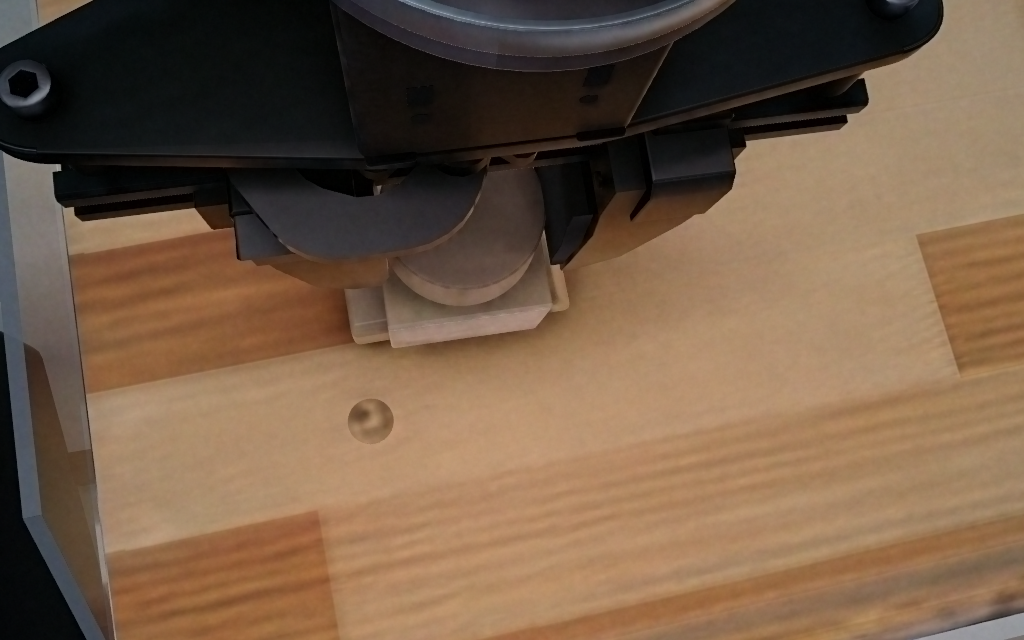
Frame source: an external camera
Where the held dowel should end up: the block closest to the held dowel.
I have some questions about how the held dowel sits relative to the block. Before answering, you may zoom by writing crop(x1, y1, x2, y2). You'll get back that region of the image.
crop(230, 20, 610, 400)
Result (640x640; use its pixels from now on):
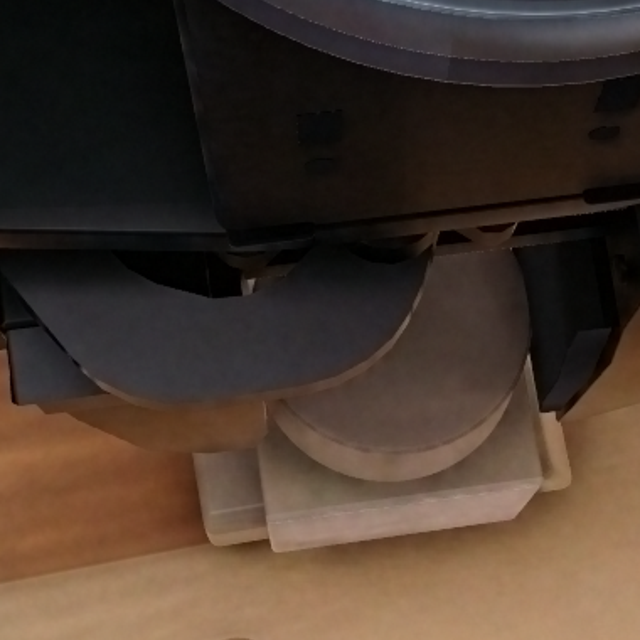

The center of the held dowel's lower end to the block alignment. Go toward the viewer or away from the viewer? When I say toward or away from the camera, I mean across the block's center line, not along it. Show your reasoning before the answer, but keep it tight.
Lower end at [386, 354], block at [385, 369]
Gap along the axis ≈ 2.9 mm
Pushed straight on, it lands at [386, 363]
Its miss has a component of 5.6 px away from the viewer
Scale that way ≈ 9.08 px/mm
Offset = 5.6 / 9.08 = 0.6 mm
So: Toward

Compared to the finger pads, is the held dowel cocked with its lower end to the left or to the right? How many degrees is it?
Can't tell exactly from this view: somewhere between 5° left and 29° right. A closer look or another angle would help.

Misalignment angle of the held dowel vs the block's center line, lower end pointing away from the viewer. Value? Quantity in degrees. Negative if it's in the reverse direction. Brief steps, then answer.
Lower end at [386, 354]
10 mm back along its center line: [390, 328]
If it were straight, that would be at [389, 322]
The difference has a component of 5.5 px toward the viewer
At about 9.71 px/mm, that's 5.5 / 9.71 = 0.6 mm
Its tail end leans asin(0.6 / 10) = 3° that way, so its lower end points away from the viewer
So: +3
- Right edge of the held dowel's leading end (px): [516, 365]
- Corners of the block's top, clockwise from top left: [228, 254], [500, 221], [546, 485], [264, 524]
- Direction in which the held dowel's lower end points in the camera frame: [-0.09, 0.17, 0.98]
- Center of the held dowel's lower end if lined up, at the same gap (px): [386, 360]
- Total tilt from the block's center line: 3°
